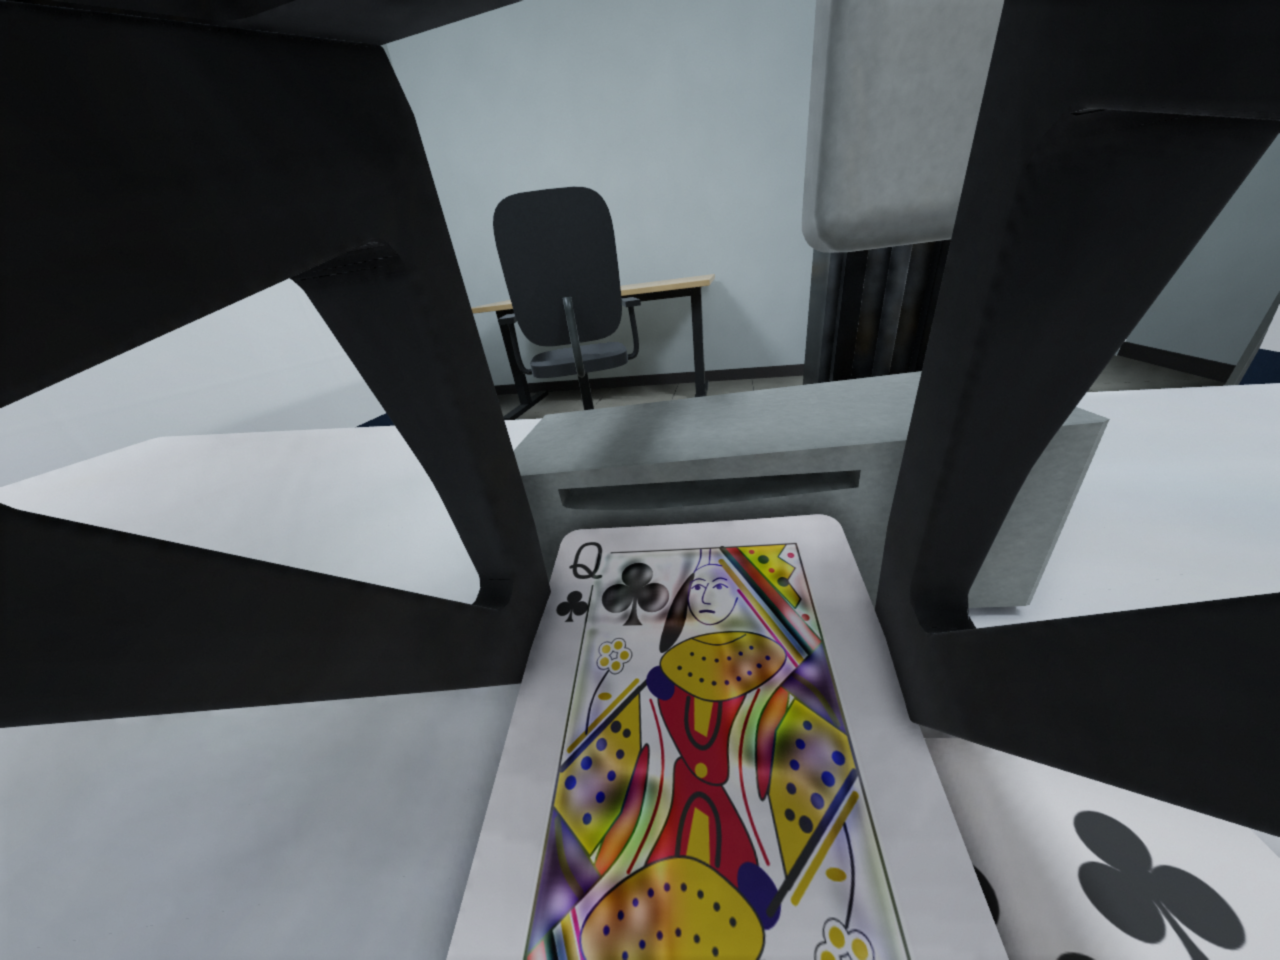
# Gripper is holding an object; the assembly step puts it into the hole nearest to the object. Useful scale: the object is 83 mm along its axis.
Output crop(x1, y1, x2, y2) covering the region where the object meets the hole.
crop(370, 260, 1070, 960)
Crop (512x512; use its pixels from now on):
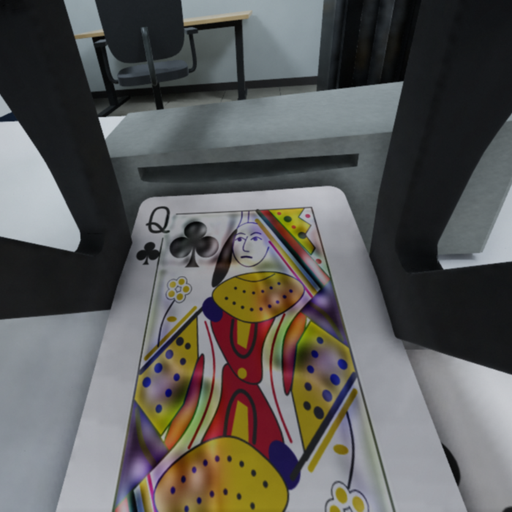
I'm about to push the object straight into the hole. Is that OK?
No. Tilt the object's rear end 14 deg nearer to the camera, pivoting on its leading end. Move the object 2.4 mm to the right and 4.8 mm nearer to the camera. Then push it straight in.
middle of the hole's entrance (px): (243, 170)
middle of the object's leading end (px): (236, 192)
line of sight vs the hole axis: 31 deg
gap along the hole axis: 3.5 mm
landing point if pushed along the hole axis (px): (235, 185)
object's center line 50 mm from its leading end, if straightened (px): (246, 418)
